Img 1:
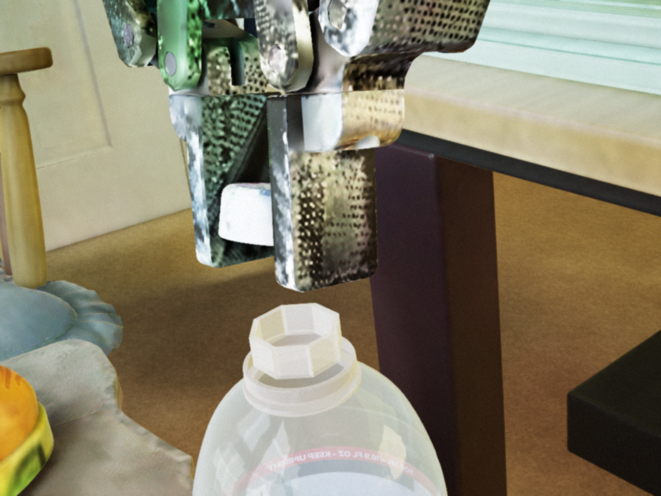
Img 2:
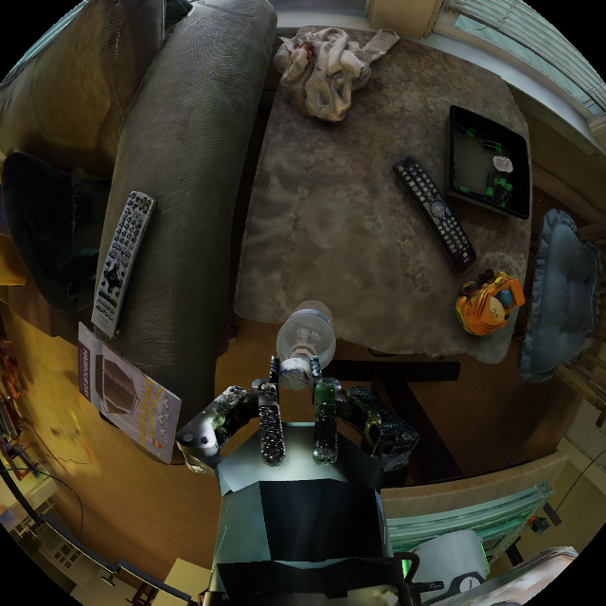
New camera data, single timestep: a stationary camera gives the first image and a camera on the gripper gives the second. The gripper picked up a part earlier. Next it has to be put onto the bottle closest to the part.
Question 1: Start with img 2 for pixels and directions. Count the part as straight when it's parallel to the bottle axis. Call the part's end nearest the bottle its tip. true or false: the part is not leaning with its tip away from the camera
true
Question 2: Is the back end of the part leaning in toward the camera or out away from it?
away
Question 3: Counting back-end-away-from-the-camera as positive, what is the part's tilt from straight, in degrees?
17 degrees
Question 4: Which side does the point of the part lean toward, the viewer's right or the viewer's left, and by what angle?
The viewer's left, 12°
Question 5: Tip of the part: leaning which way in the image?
Left
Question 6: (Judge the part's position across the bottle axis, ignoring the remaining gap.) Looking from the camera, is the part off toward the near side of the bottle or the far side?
Near side
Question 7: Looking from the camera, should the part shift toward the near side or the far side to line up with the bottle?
Far side
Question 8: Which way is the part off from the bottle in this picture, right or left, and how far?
Left, 3 mm
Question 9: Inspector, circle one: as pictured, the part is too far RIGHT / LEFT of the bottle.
Left
